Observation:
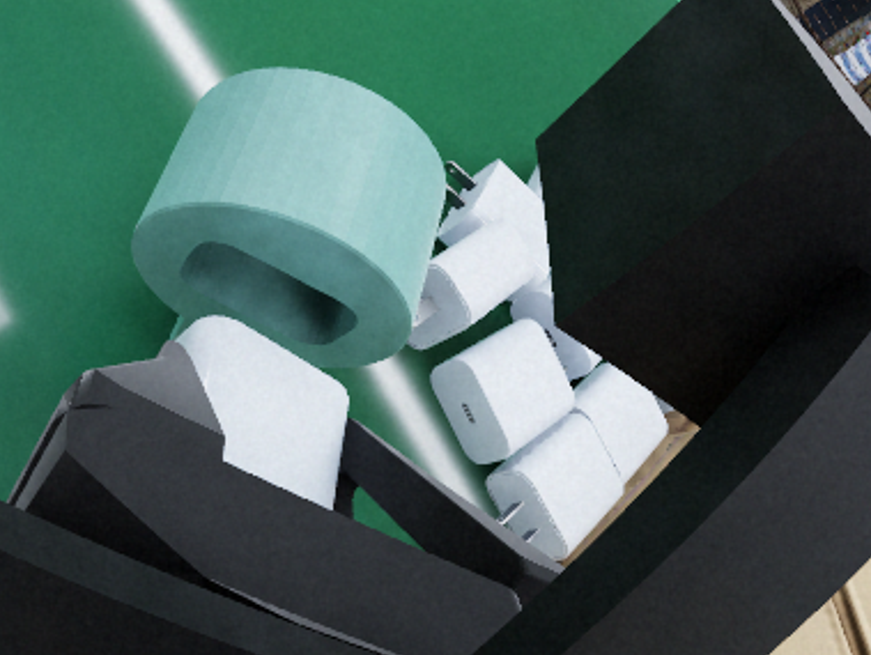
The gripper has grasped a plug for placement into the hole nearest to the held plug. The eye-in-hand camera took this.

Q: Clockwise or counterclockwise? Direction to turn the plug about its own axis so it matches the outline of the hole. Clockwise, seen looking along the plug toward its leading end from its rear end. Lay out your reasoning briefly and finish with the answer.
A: Across its leading end, its midline runs from [180, 332] to [327, 418]
Matched to the hole, that would run from [175, 338] to [333, 413]
So it's rolled about 7° clockwise
Answer: counterclockwise

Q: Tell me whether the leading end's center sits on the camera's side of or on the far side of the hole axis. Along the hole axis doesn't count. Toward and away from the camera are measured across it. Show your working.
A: Leading end at [256, 377], hole at [267, 297]
Gap along the axis ≈ 21.5 mm
Pushed straight in, it lands at [284, 299]
Its miss has a component of 3.9 px towards the camera
Scale that way ≈ 1.9 px/mm
Offset = 3.9 / 1.9 = 2.1 mm
Answer: camera's side

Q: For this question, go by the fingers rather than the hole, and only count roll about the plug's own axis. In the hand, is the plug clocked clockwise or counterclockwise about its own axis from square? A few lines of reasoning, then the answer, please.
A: Across its leading end, its midline runs from [180, 332] to [327, 418]
Square in the fingers, that would run from [176, 336] to [332, 415]
So it's rolled about 5° clockwise
Answer: clockwise

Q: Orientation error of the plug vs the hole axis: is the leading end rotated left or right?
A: left

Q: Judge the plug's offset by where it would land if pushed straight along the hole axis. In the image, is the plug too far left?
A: No

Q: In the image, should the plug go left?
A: Yes

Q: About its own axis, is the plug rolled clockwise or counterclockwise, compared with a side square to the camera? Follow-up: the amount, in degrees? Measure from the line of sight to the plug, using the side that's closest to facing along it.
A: 26° clockwise

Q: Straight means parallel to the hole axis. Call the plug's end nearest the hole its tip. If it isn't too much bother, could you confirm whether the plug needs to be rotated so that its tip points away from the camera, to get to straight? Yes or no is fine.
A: No

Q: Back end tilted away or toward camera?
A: toward

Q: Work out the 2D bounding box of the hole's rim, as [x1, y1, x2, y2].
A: [179, 242, 358, 344]

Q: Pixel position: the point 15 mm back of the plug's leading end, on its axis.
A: [244, 429]

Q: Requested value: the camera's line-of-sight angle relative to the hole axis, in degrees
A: 63

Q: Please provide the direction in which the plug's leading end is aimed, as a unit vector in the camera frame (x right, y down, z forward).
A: [0.20, -0.75, 0.63]

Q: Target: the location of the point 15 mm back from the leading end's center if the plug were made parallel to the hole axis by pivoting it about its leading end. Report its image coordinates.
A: [235, 435]

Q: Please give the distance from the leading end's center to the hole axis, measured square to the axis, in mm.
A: 4.7
